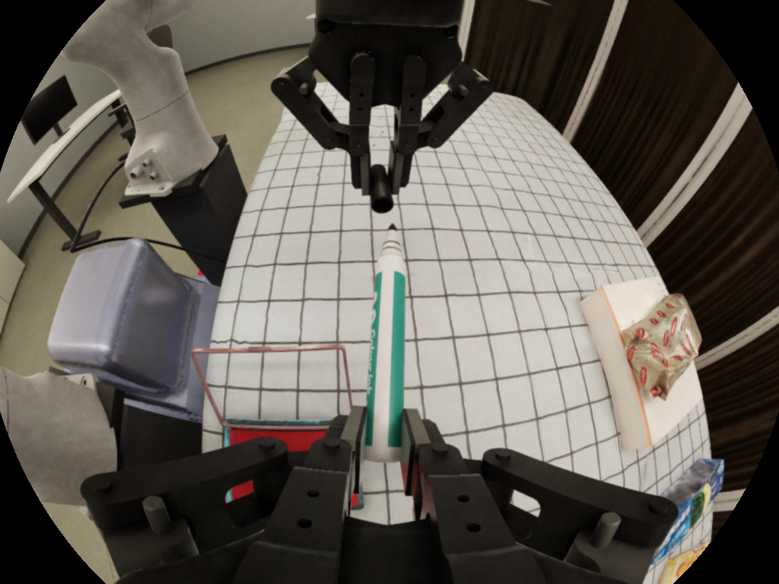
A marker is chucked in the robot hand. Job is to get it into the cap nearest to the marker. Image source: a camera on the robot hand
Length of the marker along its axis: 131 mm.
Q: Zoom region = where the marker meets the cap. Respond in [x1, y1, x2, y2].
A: [320, 140, 450, 270]
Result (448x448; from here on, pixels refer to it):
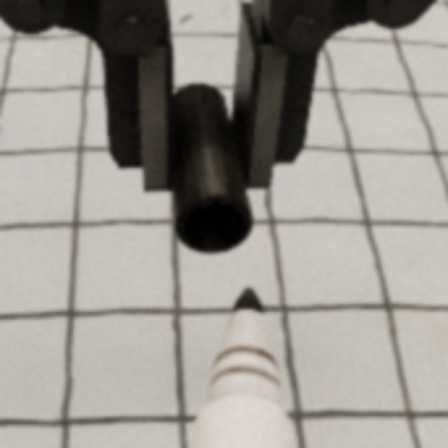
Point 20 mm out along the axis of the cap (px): (224, 296)
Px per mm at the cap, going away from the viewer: 3.6

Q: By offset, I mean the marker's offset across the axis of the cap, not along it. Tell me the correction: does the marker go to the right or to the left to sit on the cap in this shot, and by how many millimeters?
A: To the left, 5 millimeters

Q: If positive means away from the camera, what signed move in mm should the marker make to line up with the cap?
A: +7 mm

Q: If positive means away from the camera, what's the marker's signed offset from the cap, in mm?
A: -7 mm
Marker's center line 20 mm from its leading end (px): (245, 374)
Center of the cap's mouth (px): (214, 226)
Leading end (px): (249, 289)
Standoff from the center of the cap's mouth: 26 mm
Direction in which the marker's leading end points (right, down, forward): [0.04, -0.86, 0.51]
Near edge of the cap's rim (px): (210, 203)
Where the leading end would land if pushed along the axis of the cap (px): (233, 197)
